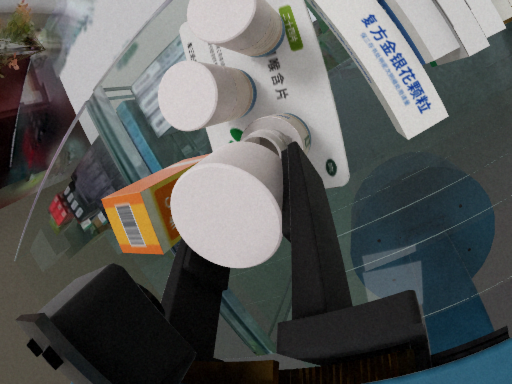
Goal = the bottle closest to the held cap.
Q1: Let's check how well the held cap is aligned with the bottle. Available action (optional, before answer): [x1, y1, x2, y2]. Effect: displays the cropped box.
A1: [160, 130, 330, 300]
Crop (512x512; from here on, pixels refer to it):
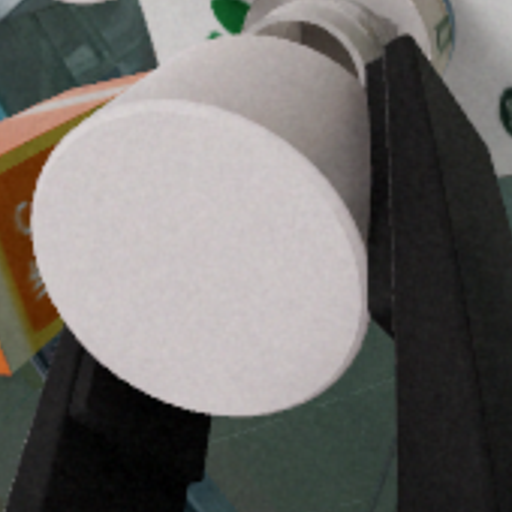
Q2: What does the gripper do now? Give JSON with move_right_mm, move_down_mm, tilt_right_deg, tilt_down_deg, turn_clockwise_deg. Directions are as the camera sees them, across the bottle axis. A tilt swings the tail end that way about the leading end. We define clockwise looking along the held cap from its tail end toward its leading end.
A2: {"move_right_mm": -6.2, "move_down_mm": -4.3, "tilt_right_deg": -3, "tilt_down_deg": -4, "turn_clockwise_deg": 0}
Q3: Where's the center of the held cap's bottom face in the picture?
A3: (260, 178)
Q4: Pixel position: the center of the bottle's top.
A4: (295, 86)
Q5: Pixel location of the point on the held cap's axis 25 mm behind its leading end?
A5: (191, 271)
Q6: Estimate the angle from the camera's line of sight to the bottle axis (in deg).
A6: 23°
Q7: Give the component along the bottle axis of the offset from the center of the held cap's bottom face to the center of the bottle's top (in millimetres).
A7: 33.6 mm
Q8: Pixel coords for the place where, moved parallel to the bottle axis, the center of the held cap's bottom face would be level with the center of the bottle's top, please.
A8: (329, 112)
